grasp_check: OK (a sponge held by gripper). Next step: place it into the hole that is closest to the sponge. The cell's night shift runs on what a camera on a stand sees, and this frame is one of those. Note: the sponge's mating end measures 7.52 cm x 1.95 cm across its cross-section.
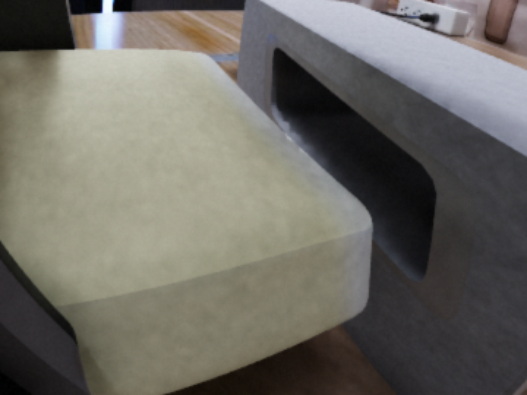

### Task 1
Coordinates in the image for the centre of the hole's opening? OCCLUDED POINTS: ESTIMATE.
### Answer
(322, 134)
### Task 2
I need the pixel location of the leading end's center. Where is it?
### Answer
(264, 145)
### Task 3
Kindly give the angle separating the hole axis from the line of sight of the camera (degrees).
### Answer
64
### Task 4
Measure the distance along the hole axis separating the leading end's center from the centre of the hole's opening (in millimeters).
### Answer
14.7
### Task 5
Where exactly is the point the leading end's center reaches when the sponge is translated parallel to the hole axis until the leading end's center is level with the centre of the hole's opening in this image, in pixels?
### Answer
(329, 138)
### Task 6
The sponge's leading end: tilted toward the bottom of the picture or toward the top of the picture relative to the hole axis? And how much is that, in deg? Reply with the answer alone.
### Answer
0°
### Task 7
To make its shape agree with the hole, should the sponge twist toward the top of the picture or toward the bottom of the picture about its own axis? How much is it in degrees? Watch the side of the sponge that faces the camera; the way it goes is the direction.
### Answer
0°
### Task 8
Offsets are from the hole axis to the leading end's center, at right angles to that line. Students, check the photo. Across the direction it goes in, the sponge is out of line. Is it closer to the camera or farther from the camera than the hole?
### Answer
Closer
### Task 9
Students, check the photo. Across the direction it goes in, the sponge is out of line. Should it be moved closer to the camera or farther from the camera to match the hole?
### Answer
Farther
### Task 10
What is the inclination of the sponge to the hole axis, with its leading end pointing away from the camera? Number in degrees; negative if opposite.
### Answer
+8
